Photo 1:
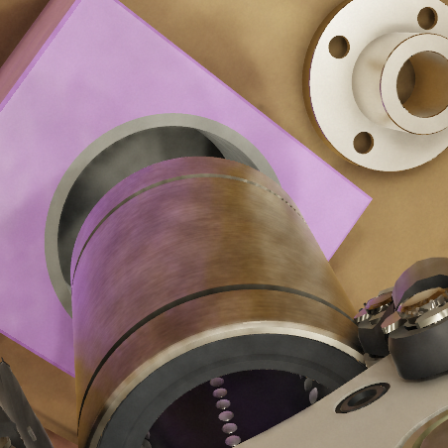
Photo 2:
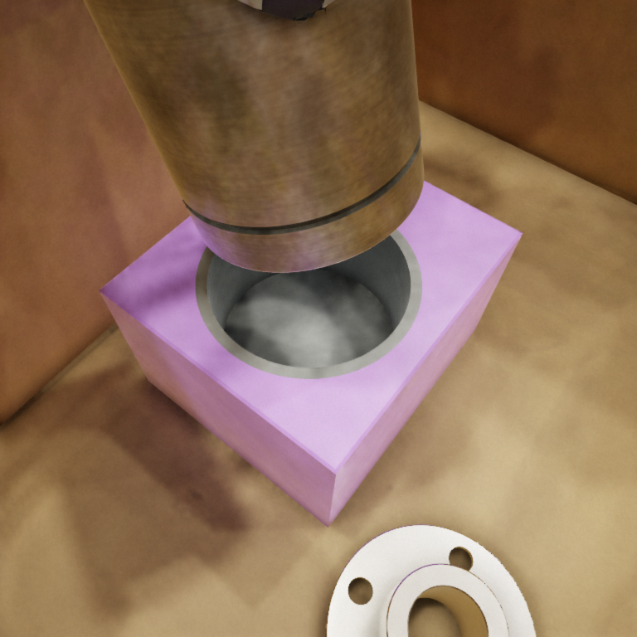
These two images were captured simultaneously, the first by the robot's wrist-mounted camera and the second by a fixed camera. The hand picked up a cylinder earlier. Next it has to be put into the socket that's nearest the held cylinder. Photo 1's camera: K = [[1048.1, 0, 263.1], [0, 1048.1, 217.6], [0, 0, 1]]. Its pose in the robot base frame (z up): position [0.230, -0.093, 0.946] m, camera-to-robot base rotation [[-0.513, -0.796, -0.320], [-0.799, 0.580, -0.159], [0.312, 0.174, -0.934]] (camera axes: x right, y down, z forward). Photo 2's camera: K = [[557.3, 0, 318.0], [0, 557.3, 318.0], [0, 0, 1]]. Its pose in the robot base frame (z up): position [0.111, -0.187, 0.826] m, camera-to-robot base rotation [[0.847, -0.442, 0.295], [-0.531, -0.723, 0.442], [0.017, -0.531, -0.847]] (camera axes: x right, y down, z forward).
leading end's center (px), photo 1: (193, 268)
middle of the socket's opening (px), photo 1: (171, 238)
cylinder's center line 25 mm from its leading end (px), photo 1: (210, 326)
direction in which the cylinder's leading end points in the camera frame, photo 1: [-0.19, -0.40, 0.90]
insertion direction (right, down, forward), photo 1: [-0.31, -0.17, 0.93]
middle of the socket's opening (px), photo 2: (309, 276)
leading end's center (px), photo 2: (307, 189)
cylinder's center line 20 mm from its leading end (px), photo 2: (284, 108)
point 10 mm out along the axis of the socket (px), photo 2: (309, 253)
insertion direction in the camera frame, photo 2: [-0.02, 0.53, 0.85]
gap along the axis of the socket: 2.95 cm
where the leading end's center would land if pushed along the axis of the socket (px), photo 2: (307, 270)
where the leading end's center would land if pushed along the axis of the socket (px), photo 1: (162, 241)
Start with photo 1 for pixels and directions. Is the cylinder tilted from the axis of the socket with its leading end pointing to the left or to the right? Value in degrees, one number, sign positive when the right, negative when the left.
7
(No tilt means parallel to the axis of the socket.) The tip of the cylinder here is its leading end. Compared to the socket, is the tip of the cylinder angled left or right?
Right.
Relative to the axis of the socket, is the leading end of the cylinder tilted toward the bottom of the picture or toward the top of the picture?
up
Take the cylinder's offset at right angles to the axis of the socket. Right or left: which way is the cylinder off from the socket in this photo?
It's off to the left.
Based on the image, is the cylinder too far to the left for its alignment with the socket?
Yes
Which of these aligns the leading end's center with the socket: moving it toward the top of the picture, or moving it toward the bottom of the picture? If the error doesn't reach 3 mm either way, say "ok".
ok
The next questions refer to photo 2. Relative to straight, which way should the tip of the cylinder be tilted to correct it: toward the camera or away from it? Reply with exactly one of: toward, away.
away
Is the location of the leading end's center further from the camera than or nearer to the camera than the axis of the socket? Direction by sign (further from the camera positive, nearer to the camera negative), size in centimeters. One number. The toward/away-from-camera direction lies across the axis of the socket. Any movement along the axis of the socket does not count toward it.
0.22
